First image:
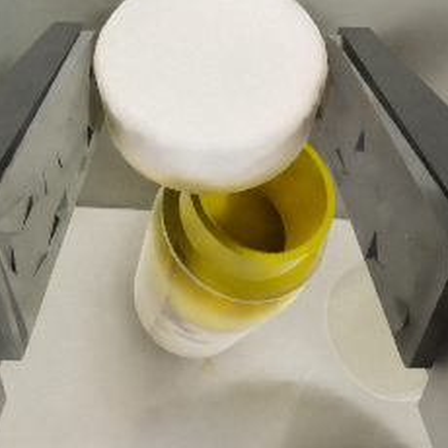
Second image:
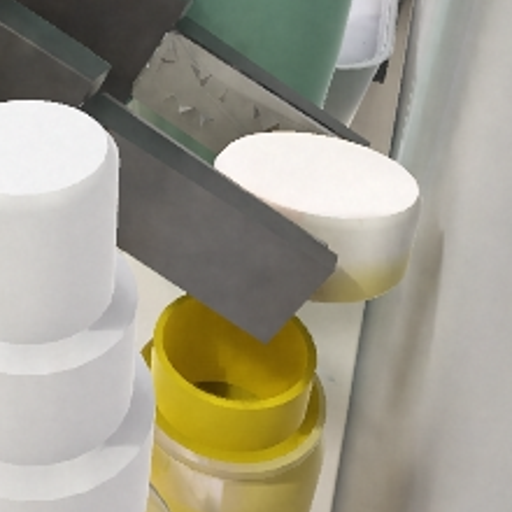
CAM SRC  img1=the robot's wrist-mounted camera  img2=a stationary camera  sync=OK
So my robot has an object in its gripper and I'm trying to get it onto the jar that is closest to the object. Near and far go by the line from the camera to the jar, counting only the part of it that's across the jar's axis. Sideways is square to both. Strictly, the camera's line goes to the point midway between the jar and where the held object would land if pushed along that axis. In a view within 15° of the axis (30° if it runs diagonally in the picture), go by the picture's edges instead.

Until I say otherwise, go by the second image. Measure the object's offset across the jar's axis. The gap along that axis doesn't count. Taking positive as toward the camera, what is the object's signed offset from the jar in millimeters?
-11.2 mm
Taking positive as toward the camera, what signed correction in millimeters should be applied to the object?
+11.2 mm
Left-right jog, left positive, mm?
7.6 mm
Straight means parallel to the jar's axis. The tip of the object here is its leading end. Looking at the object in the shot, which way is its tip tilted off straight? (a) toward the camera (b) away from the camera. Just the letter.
a
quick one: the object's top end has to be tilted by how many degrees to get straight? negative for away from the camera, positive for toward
+9.9°
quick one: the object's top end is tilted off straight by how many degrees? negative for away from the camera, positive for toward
-9.9°
